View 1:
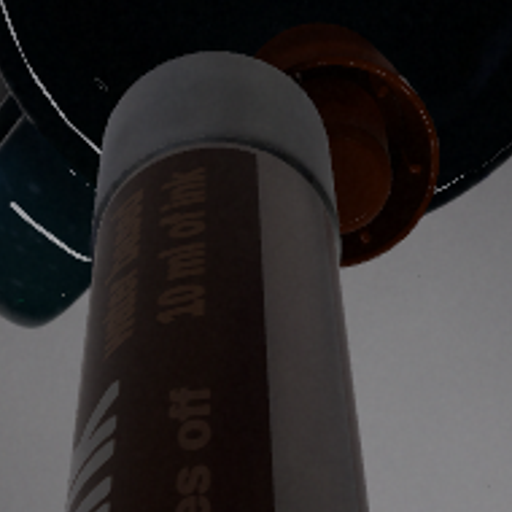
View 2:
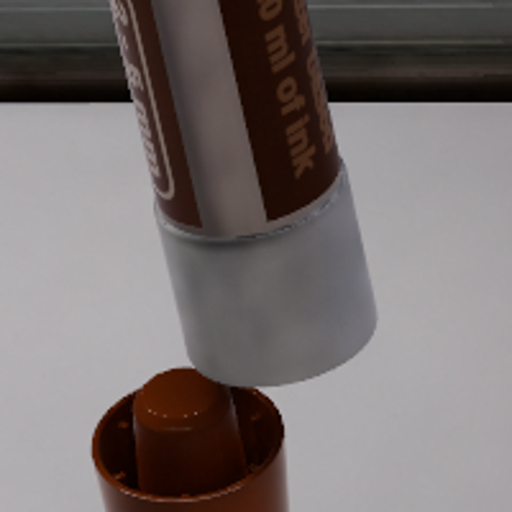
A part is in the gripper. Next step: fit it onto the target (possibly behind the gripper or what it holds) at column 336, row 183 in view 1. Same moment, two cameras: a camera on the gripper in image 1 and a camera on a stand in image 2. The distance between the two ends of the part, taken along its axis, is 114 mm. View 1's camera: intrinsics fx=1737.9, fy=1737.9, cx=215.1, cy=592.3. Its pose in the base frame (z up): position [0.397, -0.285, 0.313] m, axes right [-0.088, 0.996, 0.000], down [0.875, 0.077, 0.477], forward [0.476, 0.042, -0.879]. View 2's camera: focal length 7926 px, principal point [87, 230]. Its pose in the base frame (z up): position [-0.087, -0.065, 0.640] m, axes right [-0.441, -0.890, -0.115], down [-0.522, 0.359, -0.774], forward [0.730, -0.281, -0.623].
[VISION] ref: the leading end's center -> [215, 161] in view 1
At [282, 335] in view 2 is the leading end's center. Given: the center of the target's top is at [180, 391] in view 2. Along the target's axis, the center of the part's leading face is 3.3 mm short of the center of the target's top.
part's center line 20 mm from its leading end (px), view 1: [215, 280]
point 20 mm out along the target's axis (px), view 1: [353, 260]
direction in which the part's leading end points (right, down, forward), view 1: [0.00, -0.61, 0.79]
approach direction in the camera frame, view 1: [0.00, -0.48, 0.88]
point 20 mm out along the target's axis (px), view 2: [156, 223]
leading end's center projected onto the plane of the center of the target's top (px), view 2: [286, 363]
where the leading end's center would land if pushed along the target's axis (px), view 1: [215, 150]

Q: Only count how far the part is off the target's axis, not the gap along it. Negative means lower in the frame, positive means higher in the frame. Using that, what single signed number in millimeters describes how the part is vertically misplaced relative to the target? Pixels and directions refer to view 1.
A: +3 mm

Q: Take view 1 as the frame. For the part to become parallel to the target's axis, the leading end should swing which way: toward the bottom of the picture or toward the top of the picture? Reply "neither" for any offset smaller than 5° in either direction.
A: down

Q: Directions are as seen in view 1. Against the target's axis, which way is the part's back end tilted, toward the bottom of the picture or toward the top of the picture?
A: down

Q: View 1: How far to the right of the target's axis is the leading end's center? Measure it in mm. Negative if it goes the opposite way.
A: -10

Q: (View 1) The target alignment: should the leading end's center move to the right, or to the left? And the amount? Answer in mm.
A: right, 10 mm

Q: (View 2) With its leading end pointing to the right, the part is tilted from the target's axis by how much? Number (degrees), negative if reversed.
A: 4

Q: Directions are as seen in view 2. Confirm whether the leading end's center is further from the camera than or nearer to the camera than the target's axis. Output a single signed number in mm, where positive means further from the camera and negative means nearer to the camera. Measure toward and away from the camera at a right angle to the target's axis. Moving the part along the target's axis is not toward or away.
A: 2
